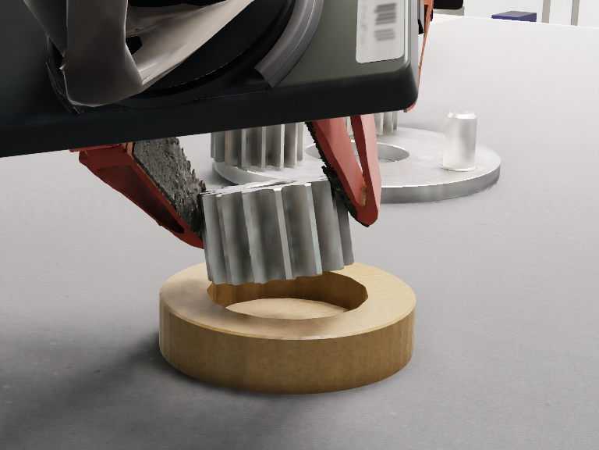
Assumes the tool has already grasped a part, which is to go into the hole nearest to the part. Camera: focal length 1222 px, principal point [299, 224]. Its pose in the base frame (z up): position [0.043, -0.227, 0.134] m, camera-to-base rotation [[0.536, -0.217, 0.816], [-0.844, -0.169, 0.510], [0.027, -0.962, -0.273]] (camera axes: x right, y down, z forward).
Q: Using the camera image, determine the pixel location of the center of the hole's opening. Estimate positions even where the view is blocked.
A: [287, 291]
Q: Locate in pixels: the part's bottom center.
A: [281, 271]
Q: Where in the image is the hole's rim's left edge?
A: [206, 289]
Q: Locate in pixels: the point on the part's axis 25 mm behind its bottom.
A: [270, 185]
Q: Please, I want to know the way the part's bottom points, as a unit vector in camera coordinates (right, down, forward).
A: [0.13, 0.99, 0.10]
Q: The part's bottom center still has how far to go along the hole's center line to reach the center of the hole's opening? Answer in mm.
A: 8.9 mm
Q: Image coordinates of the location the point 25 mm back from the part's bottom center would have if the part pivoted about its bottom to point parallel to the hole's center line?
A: [283, 187]
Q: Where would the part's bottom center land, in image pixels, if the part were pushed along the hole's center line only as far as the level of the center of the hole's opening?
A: [280, 300]
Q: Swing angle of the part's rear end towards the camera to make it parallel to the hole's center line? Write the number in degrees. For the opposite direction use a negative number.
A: 10.1
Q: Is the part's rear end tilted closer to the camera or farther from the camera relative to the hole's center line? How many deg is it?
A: Farther, 10.1°
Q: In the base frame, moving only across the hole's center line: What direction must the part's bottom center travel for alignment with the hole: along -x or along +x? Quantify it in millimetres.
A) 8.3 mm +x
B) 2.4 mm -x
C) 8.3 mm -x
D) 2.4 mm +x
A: A
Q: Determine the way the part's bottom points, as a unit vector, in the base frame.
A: [-0.06, -0.22, -0.97]
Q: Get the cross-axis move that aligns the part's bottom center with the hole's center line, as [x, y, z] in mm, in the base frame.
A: [8.3, 3.0, 0.0]
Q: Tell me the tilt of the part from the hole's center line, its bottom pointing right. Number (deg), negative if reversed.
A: 8.9
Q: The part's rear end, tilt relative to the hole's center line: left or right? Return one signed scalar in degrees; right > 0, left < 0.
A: -8.9
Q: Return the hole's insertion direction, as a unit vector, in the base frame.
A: [0.00, 0.00, -1.00]
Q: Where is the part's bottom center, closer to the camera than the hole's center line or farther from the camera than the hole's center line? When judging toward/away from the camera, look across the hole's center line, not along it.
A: Closer
